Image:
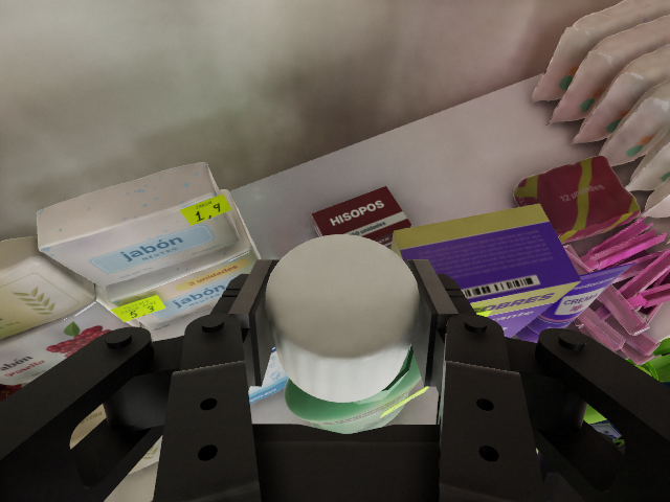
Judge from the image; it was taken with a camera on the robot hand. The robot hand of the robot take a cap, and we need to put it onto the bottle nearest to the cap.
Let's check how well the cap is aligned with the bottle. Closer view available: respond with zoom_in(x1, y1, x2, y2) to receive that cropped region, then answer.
zoom_in(280, 240, 510, 470)
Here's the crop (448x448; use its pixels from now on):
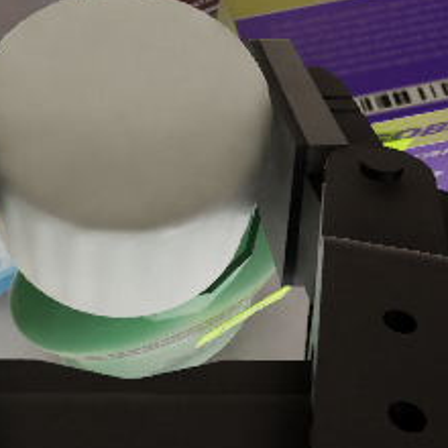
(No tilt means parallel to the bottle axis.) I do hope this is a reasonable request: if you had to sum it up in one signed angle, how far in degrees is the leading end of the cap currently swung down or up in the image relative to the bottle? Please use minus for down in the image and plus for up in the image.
-9°
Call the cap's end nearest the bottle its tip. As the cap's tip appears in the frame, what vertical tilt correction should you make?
Tip tilted up
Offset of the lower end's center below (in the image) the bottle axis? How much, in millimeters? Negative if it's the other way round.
2.0
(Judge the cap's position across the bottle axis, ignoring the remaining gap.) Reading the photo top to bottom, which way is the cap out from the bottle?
Toward the bottom
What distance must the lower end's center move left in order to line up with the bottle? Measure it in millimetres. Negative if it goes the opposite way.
-7.5
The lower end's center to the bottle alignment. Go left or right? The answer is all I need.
Right
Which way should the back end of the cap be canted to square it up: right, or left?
It should be canted left.
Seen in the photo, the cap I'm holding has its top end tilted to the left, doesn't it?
No
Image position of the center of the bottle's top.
x=162, y=197
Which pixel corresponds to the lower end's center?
x=120, y=195
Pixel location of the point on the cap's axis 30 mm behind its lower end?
x=123, y=108
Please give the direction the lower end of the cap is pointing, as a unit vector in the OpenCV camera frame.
[0.00, 0.59, 0.81]
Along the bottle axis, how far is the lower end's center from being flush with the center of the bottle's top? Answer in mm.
Hard to tell when looking along the axis: probably 3 to 19 mm. A side view would settle it.
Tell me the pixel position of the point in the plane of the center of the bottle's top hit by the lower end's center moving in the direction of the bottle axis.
x=121, y=209
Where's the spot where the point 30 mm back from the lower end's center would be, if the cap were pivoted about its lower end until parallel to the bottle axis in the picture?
x=116, y=141
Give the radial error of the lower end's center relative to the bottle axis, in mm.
7.7 mm
